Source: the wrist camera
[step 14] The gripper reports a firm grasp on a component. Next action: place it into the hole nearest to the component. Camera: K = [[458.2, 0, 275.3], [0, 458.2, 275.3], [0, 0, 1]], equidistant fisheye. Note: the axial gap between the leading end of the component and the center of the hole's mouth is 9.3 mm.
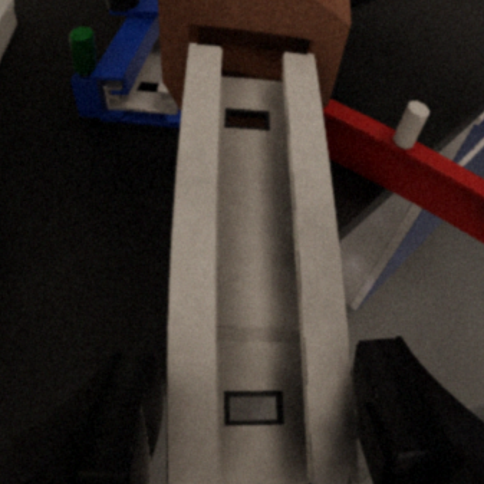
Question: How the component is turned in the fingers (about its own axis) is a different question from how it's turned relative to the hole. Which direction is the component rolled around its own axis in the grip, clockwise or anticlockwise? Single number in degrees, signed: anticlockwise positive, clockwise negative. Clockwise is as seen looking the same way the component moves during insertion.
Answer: -9
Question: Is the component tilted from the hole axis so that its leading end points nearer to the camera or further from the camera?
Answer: Nearer
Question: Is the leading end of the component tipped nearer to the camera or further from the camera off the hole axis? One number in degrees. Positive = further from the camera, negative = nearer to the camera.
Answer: -4
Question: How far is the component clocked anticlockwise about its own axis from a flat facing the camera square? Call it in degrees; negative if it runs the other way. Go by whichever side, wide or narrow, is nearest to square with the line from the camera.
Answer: -8
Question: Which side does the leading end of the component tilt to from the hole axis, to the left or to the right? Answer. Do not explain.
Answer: Left
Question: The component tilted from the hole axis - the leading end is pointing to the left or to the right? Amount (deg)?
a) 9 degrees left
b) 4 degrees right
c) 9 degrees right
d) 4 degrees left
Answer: a
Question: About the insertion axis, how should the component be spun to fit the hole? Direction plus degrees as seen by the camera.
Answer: CCW 3°
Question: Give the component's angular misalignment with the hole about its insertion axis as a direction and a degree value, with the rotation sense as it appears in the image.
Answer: clockwise 3 deg
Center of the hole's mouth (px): x=248, y=52
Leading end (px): x=249, y=65
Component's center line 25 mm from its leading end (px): x=249, y=110
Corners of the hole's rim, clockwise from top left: x=188, y=23, x=313, y=40, x=304, y=81, x=189, y=66
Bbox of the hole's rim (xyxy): [188, 23, 313, 81]
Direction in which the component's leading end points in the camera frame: [-0.04, -0.93, 0.37]
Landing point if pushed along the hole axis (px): x=252, y=52
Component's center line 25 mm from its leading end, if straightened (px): x=239, y=105
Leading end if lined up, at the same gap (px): x=245, y=65
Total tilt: 10 degrees
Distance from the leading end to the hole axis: 1.5 mm
